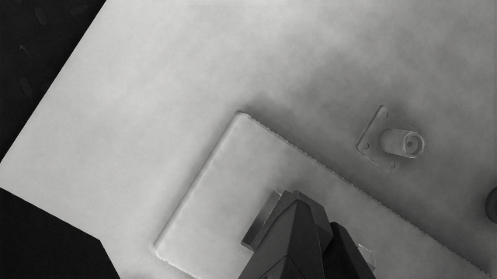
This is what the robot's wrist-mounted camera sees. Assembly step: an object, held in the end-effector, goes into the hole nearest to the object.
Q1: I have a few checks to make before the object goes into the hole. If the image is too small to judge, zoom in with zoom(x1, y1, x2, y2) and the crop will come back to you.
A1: zoom(220, 159, 340, 279)
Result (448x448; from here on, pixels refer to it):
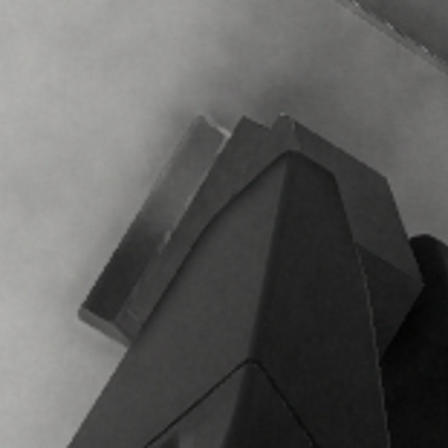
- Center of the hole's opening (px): (174, 235)
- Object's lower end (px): (216, 232)
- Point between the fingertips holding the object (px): (313, 234)
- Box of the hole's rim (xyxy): [76, 114, 270, 357]
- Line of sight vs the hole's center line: 24°
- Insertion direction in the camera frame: [-0.30, -0.10, 0.95]
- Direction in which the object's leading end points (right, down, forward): [-0.30, -0.10, 0.95]
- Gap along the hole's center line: 2.7 mm
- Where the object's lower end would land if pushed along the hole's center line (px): (205, 224)
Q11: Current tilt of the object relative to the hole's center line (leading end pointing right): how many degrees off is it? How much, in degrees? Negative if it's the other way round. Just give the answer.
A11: 0
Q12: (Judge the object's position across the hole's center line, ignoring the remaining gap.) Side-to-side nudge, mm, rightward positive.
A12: -2.8 mm
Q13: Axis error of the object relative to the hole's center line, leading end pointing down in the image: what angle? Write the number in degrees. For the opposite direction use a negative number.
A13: 0
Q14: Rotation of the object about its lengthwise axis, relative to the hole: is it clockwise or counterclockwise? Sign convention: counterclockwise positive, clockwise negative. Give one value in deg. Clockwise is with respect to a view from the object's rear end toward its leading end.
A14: 1
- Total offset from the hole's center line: 2.9 mm
